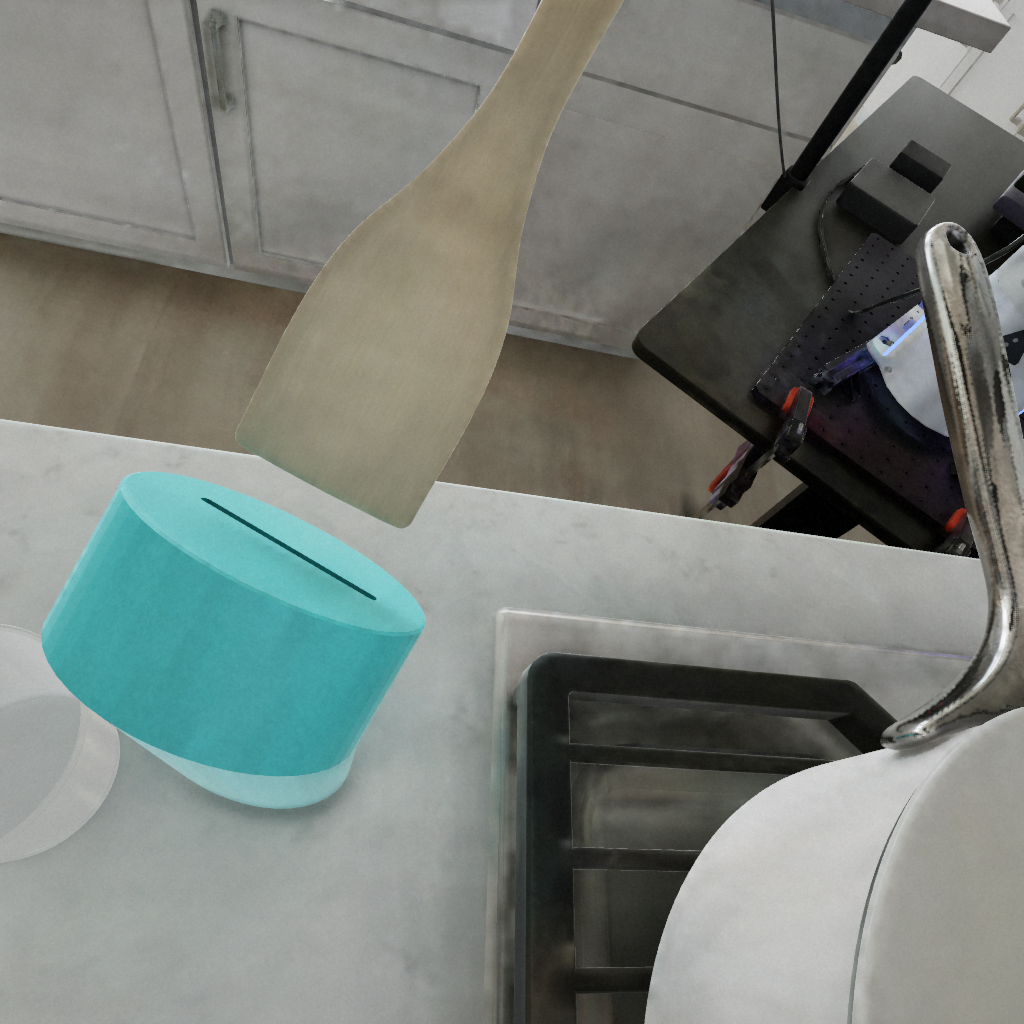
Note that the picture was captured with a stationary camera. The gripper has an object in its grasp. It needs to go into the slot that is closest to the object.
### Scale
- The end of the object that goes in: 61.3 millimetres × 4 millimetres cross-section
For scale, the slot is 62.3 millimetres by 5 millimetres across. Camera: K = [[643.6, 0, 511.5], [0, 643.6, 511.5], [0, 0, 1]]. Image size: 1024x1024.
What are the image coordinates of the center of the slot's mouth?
[288, 548]

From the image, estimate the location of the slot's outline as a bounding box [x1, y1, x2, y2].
[198, 497, 378, 601]

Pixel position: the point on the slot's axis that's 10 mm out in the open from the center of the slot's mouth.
[304, 520]

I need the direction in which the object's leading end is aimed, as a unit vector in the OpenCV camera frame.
[-0.49, 0.87, 0.04]

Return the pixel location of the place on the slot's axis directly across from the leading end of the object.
[320, 492]

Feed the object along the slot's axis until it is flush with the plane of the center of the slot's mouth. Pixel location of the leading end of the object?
[288, 544]

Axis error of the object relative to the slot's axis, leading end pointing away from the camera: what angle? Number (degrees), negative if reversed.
0

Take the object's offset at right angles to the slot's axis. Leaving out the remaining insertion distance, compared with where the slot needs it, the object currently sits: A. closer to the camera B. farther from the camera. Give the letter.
B

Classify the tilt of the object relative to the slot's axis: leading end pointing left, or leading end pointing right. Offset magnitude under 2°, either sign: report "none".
none

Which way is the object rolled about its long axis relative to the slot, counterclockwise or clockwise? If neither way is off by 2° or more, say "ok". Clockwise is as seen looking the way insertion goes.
counterclockwise

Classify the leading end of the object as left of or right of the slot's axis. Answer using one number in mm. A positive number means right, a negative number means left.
-1

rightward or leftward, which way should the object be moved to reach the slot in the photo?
rightward
